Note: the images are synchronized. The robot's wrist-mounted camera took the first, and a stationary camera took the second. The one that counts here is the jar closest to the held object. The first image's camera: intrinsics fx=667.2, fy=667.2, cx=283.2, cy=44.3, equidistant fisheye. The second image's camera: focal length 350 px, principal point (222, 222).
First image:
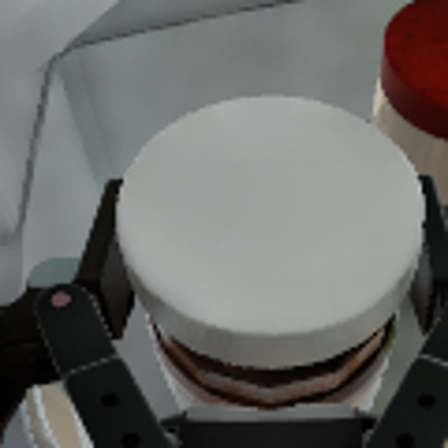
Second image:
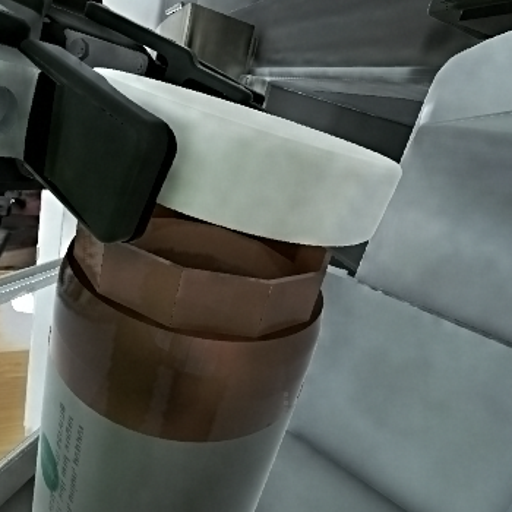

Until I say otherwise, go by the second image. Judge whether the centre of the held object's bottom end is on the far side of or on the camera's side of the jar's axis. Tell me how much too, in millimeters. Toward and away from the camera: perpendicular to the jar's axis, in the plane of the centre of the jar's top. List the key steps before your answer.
The second image: leading end at (230, 175), jar at (211, 219)
The first image: leading end at (271, 236), jar at (271, 270)
Let g be the gap along the axis, d the offset away from the second image's camera, and s the offset to the right in the second image
s ≈ 2.1 mm
In the second image it looks 12.1 mm out along the axis: 0.95 g + 0.3 d = 12.1
In the first image it looks 0.2 mm across the axis (right is positive): -0.86 d - 0.52 s = 0.2
Solving: g = 13.2 mm, d = -1.5 mm
=> Camera's side, 1.5 mm
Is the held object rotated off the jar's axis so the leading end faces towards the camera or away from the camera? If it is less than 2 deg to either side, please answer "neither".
Away
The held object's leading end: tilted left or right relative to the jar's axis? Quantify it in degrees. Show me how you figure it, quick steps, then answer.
Leading end at (230, 175)
10 mm back along its center line: (241, 137)
If it were straight, that would be at (239, 136)
The difference has a component of 2.4 px right
At about 4.03 px/mm, that's 2.4 / 4.03 = 0.6 mm
Its rear end leans asin(0.6 / 10) = 3° that way, so its leading end points left
=> Left, 3 deg
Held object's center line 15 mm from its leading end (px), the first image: (270, 199)
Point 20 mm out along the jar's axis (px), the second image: (228, 146)
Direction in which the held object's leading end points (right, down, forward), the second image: [-0.29, 0.89, 0.35]
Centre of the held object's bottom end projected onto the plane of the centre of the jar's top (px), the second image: (218, 222)
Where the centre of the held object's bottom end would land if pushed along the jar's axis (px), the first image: (272, 262)
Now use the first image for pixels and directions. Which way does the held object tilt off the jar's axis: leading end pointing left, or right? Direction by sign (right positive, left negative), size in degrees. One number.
-1
